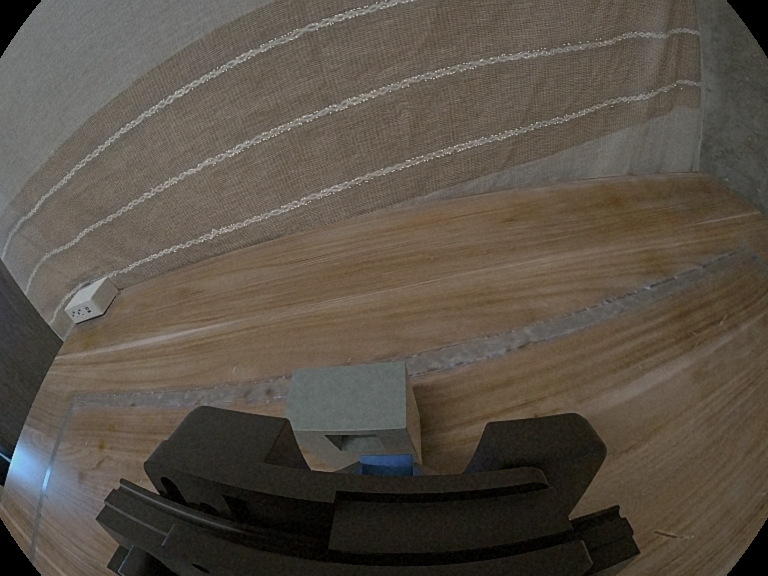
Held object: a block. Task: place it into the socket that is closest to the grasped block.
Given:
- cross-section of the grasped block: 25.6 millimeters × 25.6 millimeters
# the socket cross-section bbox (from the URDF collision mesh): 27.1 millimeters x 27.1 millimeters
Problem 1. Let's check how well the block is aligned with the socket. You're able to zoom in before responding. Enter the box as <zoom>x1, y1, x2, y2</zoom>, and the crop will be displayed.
<zoom>300, 350, 510, 560</zoom>
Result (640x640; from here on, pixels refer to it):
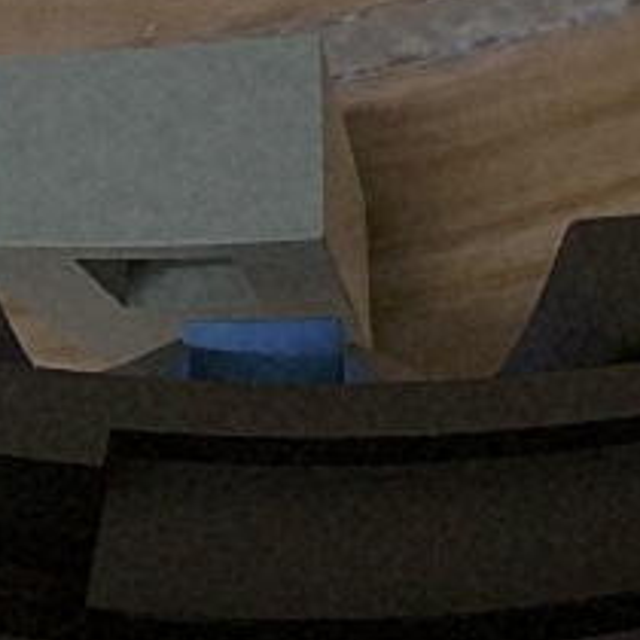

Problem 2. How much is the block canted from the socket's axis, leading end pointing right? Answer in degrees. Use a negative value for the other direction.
0.2

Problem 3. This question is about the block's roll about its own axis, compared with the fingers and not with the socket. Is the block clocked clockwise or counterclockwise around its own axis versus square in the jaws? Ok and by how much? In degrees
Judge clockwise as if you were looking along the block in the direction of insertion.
9.8° counterclockwise

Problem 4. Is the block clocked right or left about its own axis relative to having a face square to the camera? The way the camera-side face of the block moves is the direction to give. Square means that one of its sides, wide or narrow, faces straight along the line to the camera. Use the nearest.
left

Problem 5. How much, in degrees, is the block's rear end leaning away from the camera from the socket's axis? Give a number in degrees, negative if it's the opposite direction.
1.9

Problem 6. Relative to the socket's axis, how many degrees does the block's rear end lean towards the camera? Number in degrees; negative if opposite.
-1.9

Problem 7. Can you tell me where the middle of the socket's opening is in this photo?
(172, 285)

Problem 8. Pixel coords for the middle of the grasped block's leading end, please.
(274, 336)

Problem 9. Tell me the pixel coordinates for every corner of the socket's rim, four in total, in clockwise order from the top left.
(73, 259), (230, 256), (263, 305), (124, 307)

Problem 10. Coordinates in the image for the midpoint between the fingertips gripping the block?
(260, 361)

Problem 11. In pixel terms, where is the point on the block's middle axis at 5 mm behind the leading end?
(273, 364)

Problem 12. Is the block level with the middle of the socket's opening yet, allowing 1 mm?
no

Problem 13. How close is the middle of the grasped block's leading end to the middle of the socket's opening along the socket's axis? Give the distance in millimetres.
9.3 mm

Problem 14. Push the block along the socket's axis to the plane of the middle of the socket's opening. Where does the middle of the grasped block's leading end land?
(274, 288)
